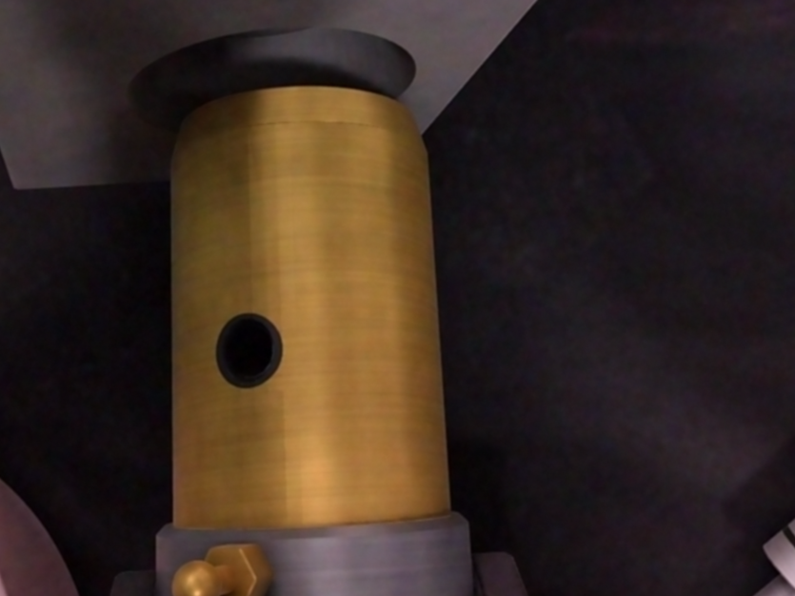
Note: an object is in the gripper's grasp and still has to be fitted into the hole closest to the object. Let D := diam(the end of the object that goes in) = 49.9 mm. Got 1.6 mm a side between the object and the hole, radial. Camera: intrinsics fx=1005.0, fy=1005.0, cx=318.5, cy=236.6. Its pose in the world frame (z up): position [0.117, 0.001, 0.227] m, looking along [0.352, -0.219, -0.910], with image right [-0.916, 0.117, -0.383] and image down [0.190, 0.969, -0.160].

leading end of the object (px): [298, 128]
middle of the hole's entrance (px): [272, 90]
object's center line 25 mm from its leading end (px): [302, 251]
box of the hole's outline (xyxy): [125, 27, 416, 138]
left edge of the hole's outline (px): [127, 106]
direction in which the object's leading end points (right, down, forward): [-0.04, -0.98, 0.22]
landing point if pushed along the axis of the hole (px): [296, 115]
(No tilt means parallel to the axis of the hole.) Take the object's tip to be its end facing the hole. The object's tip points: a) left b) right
b
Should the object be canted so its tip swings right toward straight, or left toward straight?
Left
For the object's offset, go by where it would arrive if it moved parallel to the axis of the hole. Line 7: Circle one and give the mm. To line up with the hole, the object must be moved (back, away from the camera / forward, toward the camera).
Forward, toward the camera, 15.3 mm
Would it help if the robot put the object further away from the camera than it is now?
No
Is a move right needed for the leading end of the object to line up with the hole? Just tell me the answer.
no
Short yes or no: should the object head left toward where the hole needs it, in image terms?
Yes
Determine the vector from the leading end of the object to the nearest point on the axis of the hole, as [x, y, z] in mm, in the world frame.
[-2.0, 0.0, 15.7]
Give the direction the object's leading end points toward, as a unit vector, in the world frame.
[-0.07, -1.00, -0.03]
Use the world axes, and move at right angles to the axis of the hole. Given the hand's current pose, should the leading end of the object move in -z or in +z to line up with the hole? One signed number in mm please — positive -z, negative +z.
-15.7
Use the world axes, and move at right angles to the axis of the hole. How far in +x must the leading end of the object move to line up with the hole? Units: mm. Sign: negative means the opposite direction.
-2.0
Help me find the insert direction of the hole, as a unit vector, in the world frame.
[0.00, -1.00, 0.00]
